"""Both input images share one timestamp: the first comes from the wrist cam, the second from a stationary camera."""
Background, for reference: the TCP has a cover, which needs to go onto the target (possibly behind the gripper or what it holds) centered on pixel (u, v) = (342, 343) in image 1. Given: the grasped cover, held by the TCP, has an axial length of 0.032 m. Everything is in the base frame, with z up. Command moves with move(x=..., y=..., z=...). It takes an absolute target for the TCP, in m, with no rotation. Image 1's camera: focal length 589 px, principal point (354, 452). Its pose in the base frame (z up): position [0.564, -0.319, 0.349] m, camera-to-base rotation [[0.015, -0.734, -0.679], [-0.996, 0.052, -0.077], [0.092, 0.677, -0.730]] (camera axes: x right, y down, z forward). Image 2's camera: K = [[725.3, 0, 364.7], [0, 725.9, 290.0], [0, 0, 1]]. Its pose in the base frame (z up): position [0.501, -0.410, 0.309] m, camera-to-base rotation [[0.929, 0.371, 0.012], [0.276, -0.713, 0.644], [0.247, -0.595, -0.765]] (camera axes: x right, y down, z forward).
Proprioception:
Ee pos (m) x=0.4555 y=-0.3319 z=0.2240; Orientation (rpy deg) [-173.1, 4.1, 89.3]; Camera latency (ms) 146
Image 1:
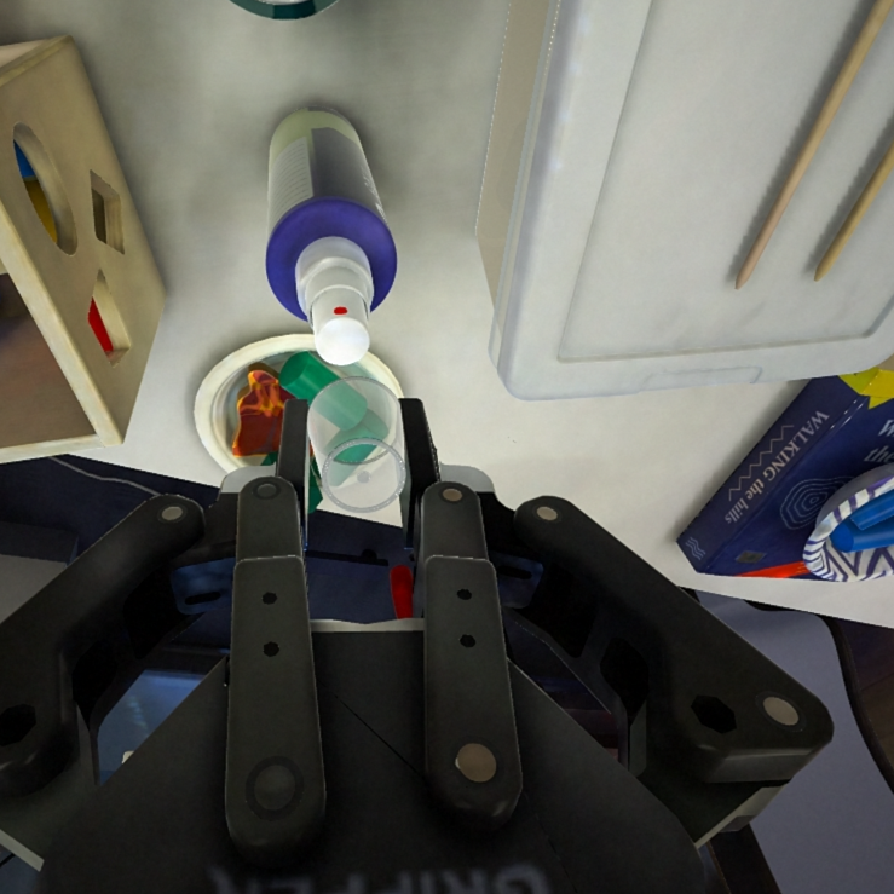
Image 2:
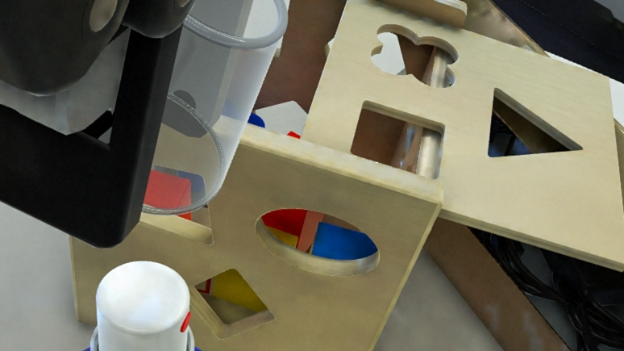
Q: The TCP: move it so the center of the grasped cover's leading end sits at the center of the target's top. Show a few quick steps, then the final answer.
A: Now at x=0.4555 y=-0.3319 z=0.2240
Move by x=0.0003 y=0.0003 z=-0.0386
x: 0.4555 + 0.0003 = 0.4558
y: -0.3319 + 0.0003 = -0.3316
z: 0.2240 - 0.0386 = 0.1854
Answer: move(x=0.4558, y=-0.3316, z=0.1854)
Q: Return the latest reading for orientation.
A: [-173.1, 4.1, 89.3]
